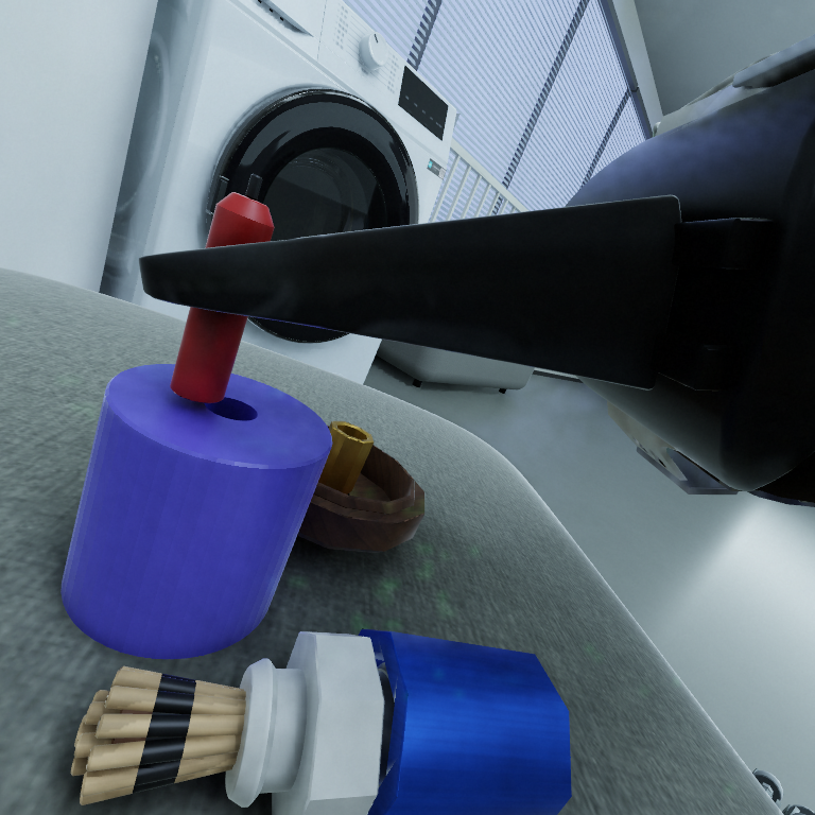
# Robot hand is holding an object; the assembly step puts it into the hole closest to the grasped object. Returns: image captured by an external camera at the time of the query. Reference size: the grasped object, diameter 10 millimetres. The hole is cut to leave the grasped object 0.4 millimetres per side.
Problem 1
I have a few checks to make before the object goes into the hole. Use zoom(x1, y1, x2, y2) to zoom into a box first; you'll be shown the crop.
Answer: zoom(80, 260, 300, 480)
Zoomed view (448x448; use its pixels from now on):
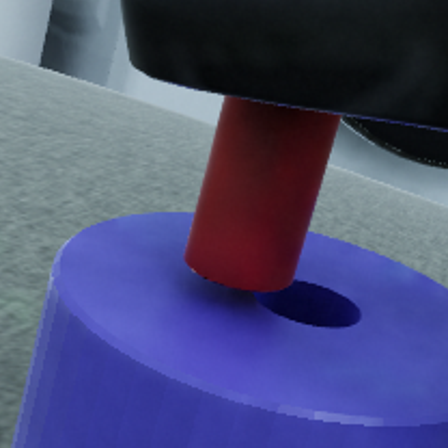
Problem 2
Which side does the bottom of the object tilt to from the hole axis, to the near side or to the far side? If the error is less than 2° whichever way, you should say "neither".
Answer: neither
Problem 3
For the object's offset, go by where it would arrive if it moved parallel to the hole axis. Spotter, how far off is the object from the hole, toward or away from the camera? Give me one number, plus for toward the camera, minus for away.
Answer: +2.1 mm
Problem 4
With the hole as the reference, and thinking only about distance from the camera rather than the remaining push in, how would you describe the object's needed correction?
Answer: Further from the camera
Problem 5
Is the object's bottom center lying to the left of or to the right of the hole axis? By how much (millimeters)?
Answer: 7.1 mm left
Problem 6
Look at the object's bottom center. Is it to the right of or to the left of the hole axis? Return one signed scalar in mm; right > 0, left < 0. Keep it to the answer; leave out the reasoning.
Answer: -7.1
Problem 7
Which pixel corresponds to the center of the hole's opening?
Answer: (308, 302)
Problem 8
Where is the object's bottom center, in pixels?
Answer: (239, 270)
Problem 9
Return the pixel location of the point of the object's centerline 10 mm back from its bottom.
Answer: (265, 175)
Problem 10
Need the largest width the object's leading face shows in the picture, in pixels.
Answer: 112
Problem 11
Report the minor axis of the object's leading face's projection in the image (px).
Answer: 40
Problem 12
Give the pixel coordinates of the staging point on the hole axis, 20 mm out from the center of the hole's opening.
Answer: (365, 120)
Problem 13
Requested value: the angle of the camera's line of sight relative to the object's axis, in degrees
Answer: 67
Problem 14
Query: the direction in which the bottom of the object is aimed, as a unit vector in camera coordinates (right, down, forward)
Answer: [-0.38, 0.88, 0.28]
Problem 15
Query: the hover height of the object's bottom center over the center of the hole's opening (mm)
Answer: 2.4
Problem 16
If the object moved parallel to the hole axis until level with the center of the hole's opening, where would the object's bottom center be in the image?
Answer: (233, 291)
